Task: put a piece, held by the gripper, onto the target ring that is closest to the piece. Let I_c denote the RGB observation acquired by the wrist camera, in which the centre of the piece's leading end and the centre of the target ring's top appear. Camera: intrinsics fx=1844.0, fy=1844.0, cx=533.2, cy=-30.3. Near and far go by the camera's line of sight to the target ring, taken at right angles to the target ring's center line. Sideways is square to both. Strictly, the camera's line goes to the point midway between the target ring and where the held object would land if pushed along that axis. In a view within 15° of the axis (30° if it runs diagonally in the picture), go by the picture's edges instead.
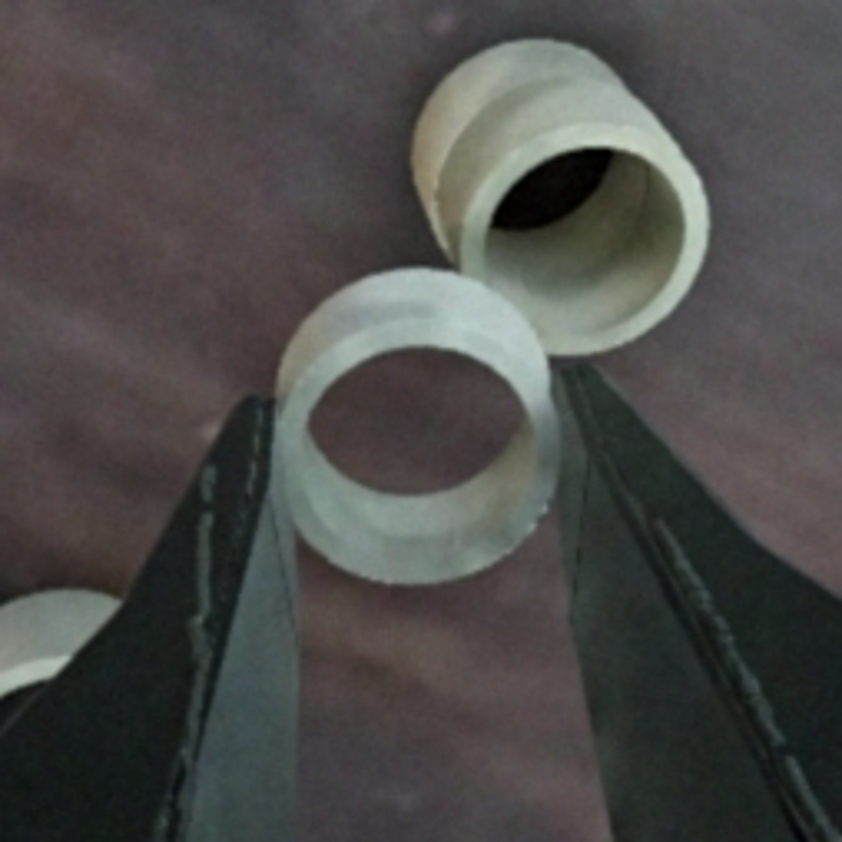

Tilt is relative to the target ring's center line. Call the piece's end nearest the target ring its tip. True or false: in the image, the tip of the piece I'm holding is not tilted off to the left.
True
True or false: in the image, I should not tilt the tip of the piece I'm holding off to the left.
False
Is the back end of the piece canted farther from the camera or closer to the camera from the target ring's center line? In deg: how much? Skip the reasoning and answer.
Closer, 8°
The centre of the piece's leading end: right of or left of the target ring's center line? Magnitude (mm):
Left, 17 mm
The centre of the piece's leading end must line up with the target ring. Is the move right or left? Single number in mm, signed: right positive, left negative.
17
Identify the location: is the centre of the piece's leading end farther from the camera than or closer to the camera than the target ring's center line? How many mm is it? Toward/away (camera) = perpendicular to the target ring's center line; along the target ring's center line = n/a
Farther, 2 mm
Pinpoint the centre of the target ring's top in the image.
(585, 241)
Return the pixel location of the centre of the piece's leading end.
(413, 396)
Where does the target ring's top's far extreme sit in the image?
(628, 343)
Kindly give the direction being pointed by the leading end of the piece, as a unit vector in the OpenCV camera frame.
[-0.10, -0.23, 0.97]
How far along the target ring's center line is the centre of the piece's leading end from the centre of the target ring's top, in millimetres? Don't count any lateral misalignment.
7 mm
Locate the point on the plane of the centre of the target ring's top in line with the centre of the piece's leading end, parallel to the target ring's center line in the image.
(397, 348)
